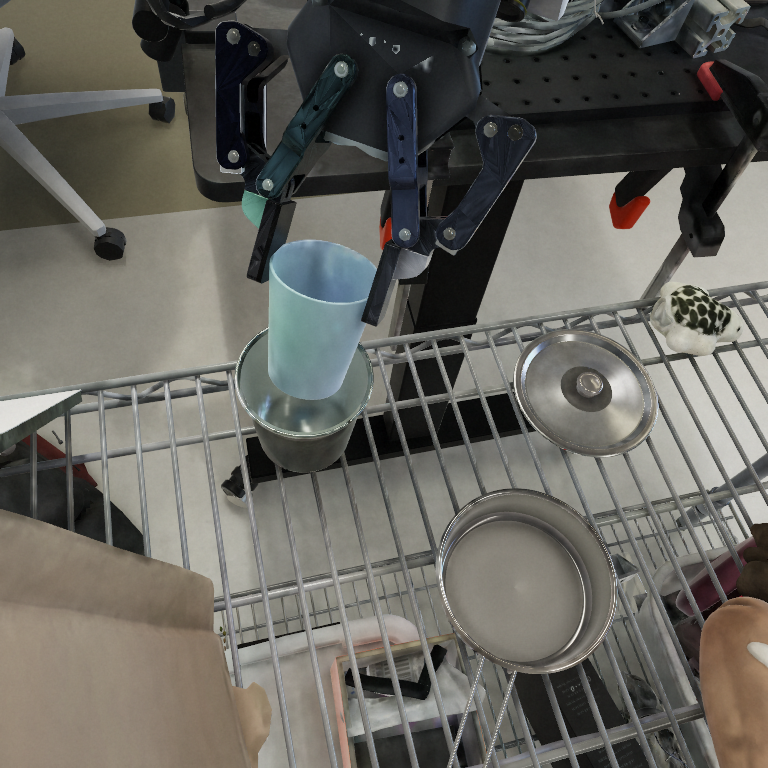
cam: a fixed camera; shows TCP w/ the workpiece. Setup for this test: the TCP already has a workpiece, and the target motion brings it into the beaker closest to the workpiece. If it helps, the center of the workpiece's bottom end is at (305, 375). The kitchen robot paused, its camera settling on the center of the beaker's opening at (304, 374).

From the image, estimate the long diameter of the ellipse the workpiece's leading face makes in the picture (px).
75
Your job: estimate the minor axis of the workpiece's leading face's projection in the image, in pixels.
49
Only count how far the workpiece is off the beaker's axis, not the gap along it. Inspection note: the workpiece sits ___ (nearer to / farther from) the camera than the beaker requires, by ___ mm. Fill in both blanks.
Nearer to, 4.9 mm
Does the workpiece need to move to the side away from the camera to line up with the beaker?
Yes
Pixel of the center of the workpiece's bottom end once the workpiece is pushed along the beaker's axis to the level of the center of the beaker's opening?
(305, 382)
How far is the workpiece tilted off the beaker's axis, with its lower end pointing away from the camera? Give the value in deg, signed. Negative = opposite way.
-18
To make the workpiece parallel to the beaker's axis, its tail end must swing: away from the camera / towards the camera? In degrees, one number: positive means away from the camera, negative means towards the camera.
-18
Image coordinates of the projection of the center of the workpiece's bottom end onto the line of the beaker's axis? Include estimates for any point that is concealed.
(304, 367)
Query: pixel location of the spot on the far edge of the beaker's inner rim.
(305, 320)
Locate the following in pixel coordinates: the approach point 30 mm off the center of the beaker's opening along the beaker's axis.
(305, 344)
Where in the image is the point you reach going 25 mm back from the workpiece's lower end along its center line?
(313, 338)
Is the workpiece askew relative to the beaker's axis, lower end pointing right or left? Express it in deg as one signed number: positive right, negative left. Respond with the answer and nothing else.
-8
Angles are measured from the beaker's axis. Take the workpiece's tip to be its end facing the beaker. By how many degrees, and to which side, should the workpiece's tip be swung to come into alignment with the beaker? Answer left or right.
8 degrees, right
